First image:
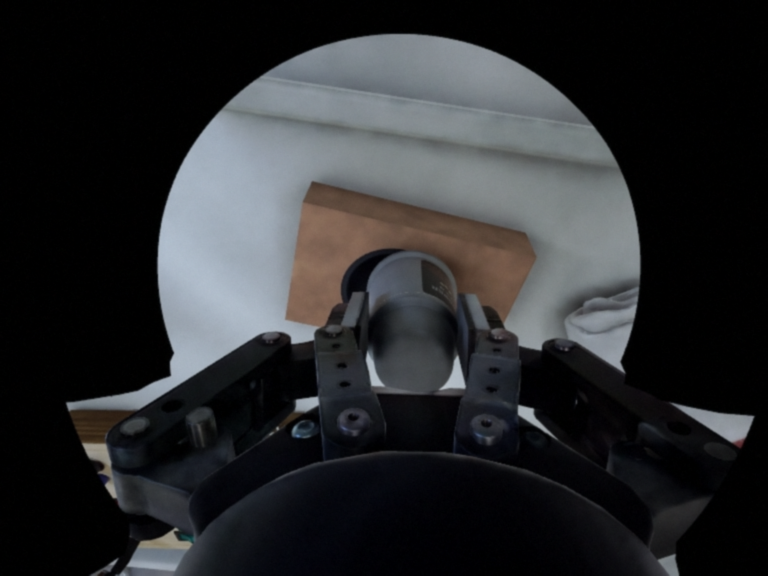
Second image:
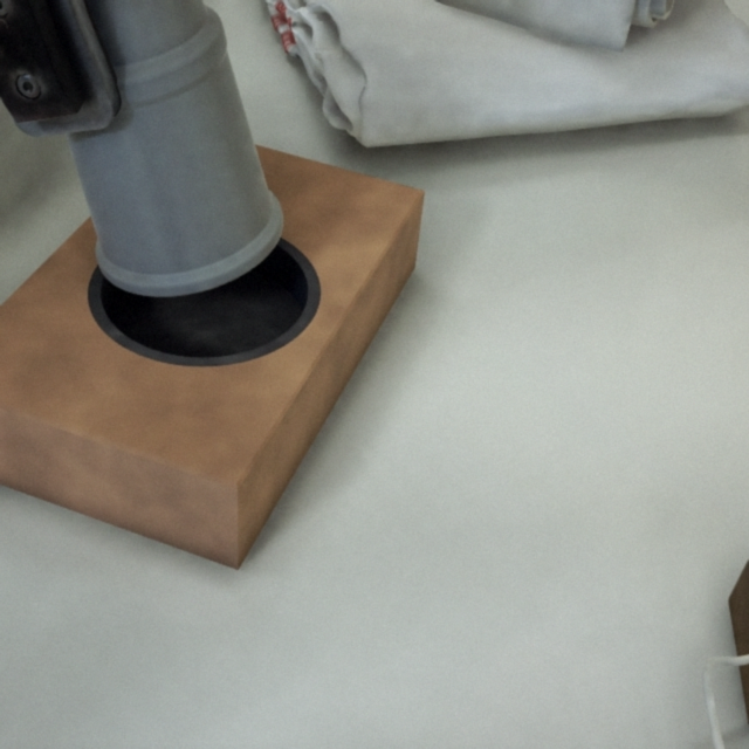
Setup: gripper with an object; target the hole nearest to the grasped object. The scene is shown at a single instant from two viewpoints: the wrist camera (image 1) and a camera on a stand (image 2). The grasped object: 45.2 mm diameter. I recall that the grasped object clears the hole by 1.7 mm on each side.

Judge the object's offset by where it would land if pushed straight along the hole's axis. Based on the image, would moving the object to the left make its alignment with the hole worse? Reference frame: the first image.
No
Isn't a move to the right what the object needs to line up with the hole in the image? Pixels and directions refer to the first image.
No
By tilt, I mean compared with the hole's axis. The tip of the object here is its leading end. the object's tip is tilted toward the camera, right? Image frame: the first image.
no
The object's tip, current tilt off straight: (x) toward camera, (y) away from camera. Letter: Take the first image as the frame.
y
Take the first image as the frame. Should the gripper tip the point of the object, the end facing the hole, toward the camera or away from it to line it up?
Toward the camera
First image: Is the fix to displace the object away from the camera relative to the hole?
Yes
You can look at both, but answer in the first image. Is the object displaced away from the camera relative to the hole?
No
